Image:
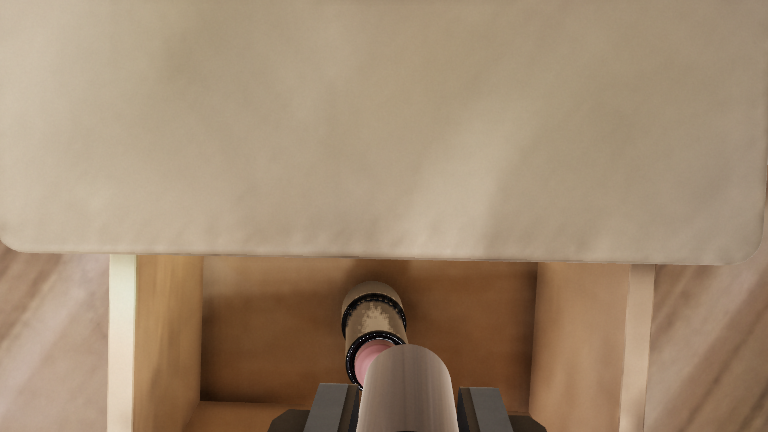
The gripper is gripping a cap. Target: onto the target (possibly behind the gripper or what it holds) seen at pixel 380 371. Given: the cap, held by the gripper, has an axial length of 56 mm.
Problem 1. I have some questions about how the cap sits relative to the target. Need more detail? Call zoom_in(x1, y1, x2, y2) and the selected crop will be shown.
zoom_in(320, 292, 460, 432)
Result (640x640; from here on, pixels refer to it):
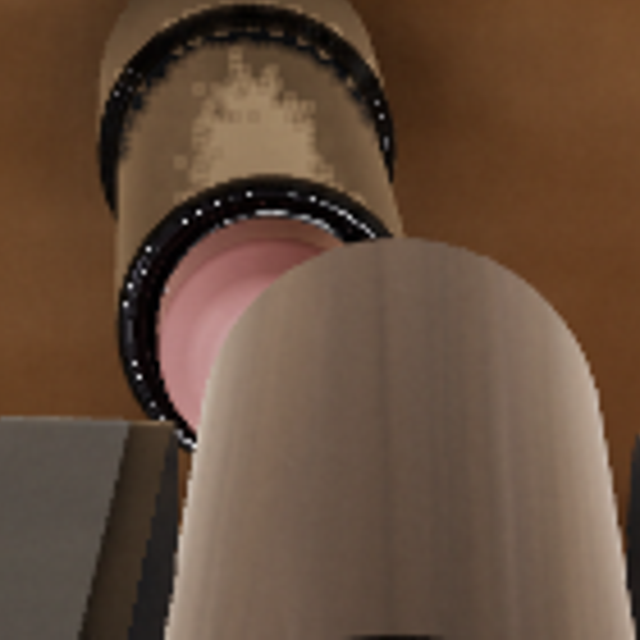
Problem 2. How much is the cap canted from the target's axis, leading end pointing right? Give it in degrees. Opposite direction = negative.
3.4
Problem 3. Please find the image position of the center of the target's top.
(274, 364)
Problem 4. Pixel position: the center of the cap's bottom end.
(400, 435)
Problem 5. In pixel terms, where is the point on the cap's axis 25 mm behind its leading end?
(400, 607)
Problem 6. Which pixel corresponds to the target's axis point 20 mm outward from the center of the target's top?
(287, 480)
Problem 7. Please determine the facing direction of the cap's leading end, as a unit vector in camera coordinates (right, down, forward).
[0.03, -0.08, 1.00]
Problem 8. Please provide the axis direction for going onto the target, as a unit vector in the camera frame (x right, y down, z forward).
[-0.03, -0.09, 1.00]
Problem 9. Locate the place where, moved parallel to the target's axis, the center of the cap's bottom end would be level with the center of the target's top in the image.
(382, 349)
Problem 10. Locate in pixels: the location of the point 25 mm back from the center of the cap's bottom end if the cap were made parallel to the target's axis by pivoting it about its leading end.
(437, 609)
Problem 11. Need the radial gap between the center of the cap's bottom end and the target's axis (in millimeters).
5 mm
